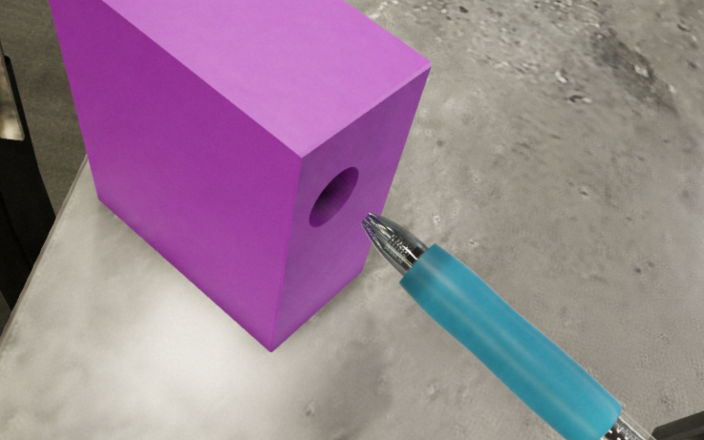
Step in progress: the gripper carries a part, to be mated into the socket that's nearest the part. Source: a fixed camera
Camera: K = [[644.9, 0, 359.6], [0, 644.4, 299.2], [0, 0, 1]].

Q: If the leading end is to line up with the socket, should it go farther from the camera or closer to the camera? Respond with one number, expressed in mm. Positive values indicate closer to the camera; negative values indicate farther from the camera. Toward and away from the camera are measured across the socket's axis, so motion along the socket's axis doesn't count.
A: -1.4
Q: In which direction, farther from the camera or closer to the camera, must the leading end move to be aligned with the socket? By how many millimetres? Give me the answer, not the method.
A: farther, 1.4 mm
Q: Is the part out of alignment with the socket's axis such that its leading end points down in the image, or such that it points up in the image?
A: up
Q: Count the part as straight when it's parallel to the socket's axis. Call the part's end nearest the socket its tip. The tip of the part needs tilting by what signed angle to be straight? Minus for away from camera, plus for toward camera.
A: -7°
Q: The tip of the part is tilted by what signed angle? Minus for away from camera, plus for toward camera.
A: +7°
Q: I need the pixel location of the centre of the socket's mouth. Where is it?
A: (334, 197)
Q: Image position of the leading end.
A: (366, 217)
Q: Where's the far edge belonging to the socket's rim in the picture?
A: (343, 205)
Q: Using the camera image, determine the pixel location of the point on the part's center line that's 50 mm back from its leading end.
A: (581, 408)
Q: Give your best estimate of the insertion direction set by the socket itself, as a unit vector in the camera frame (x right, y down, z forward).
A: [-0.75, -0.62, 0.22]
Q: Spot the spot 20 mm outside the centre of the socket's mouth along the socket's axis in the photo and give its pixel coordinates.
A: (417, 264)
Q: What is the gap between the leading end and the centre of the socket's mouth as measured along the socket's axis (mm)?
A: 7.6 mm
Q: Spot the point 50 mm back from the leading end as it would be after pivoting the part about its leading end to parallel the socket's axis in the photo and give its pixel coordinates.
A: (597, 401)
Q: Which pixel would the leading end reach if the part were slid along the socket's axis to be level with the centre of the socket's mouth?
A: (334, 192)
